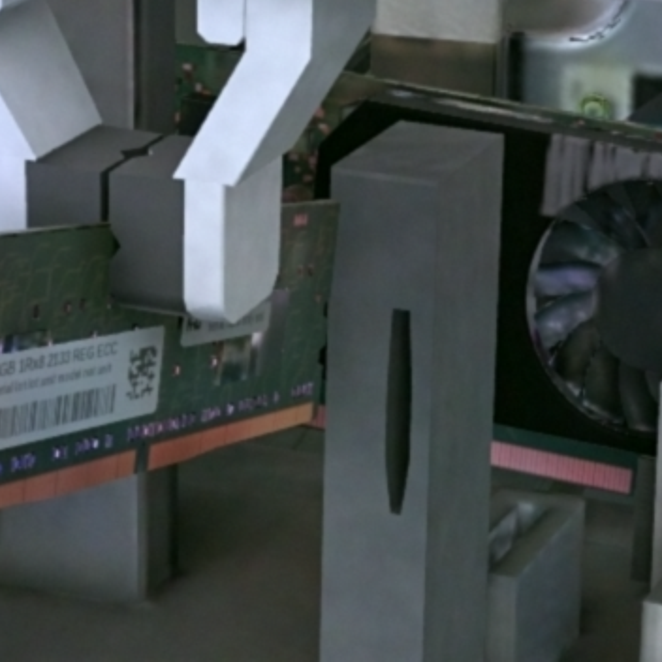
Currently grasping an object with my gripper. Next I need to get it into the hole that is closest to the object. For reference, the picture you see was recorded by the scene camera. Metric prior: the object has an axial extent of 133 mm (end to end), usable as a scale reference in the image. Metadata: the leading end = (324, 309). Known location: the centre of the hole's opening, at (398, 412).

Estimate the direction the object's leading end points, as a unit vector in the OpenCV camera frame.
[0.27, -0.04, 0.96]
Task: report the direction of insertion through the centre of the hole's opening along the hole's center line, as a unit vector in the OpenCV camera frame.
[0.31, -0.27, 0.91]
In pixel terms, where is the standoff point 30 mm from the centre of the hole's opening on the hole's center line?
(317, 485)
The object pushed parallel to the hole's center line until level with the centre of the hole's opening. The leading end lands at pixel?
(357, 284)
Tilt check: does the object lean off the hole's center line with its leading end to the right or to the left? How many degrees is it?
2° left
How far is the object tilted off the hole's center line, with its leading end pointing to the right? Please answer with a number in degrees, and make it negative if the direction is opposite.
-2
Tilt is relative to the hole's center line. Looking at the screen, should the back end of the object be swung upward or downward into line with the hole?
downward
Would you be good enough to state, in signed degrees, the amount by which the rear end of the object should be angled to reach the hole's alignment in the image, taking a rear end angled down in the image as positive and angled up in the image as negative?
+14°
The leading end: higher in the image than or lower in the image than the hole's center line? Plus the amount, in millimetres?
18.8 mm higher
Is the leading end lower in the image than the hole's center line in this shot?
No
